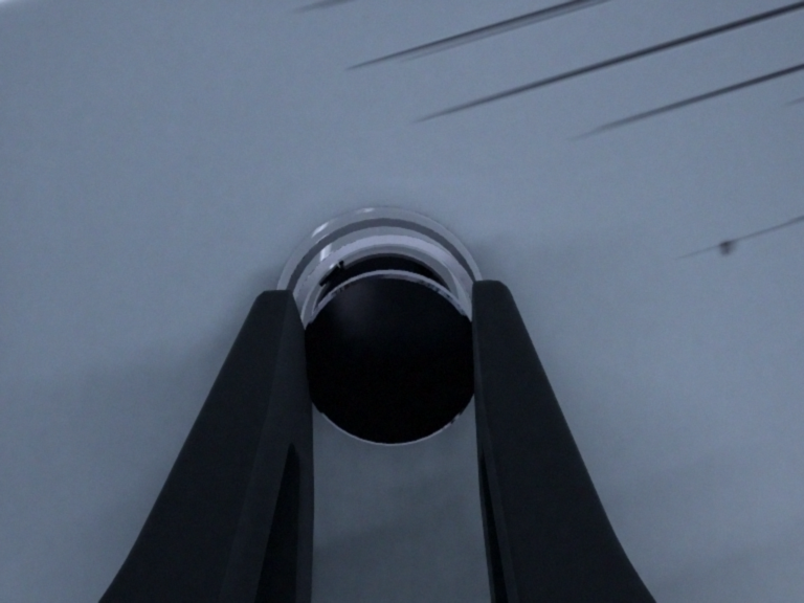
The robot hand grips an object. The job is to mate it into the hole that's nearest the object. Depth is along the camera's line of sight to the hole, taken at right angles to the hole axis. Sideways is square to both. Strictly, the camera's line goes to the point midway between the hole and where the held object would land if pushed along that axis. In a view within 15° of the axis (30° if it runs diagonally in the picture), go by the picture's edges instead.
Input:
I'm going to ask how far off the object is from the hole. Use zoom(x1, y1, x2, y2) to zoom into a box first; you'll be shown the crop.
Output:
zoom(160, 150, 580, 570)
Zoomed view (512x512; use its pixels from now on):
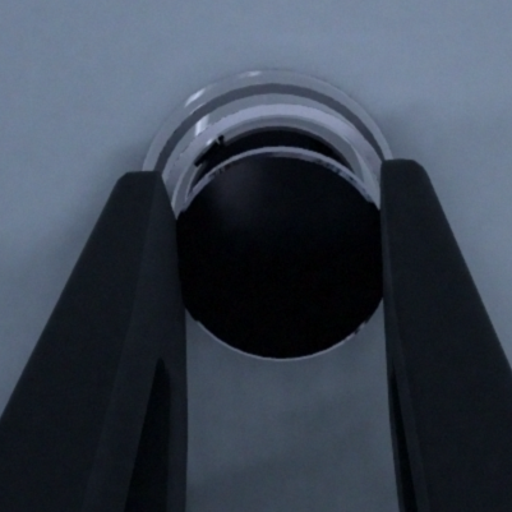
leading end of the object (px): (281, 249)
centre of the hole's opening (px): (277, 219)
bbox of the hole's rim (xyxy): [173, 118, 378, 315]
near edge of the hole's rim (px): (239, 125)
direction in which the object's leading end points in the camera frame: [0.03, -0.26, 0.97]
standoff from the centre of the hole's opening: 15 mm
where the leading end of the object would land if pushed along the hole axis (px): (262, 200)

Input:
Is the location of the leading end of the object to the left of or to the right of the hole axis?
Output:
left

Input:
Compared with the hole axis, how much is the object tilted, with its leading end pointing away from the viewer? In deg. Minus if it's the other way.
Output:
5

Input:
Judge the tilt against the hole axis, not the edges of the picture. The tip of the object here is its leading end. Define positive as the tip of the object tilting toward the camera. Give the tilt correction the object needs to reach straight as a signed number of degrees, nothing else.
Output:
5

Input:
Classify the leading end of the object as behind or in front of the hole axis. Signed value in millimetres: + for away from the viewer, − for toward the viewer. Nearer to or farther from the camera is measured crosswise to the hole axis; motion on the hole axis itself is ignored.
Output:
-3

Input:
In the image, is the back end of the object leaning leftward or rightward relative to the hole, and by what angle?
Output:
Leftward, 9°

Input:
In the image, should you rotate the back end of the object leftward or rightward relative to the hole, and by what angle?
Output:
Rightward, 9°
